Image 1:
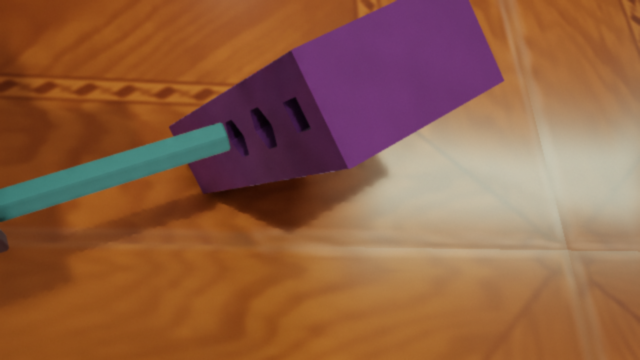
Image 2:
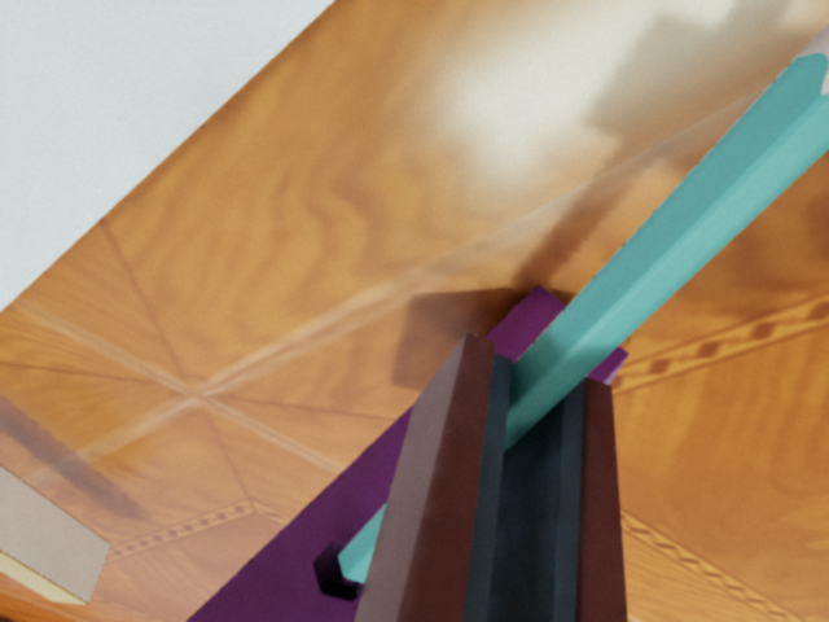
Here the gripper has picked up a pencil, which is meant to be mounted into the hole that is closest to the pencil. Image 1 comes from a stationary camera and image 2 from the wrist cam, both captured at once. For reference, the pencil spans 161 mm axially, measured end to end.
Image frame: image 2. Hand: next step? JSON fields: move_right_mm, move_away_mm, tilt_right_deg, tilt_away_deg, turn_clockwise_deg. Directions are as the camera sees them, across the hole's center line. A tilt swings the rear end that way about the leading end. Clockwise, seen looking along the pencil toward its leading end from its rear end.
{"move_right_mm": -2.5, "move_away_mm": 1.2, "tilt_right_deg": -13, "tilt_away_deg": -4, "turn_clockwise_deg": 0}
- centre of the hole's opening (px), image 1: (263, 128)
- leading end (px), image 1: (225, 136)
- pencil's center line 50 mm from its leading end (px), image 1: (37, 194)
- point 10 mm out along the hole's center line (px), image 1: (232, 144)
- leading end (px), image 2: (357, 563)
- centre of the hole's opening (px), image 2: (343, 570)
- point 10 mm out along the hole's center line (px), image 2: (346, 555)
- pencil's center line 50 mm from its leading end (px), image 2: (452, 466)
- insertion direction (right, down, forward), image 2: [-0.14, 0.54, 0.83]
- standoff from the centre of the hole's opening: 11 mm
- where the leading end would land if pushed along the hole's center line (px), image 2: (353, 578)
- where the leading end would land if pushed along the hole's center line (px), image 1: (258, 119)
